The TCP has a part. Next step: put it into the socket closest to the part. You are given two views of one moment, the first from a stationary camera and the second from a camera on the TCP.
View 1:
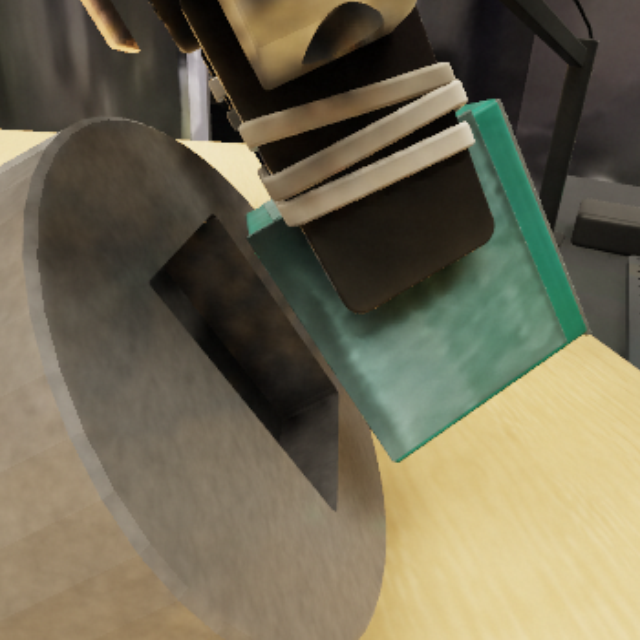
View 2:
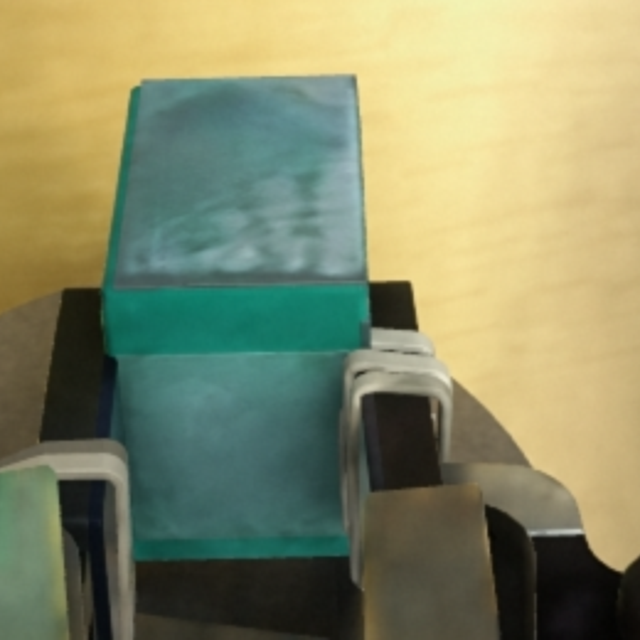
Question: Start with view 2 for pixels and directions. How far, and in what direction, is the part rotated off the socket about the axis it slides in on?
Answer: 2.4 degrees clockwise
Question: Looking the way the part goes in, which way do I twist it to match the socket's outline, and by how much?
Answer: Counterclockwise, 2.4°
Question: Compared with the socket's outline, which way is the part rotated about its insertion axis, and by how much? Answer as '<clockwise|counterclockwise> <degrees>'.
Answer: clockwise 2.4
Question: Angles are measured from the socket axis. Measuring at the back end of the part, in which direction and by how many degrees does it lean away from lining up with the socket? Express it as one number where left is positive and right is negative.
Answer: +15.0°
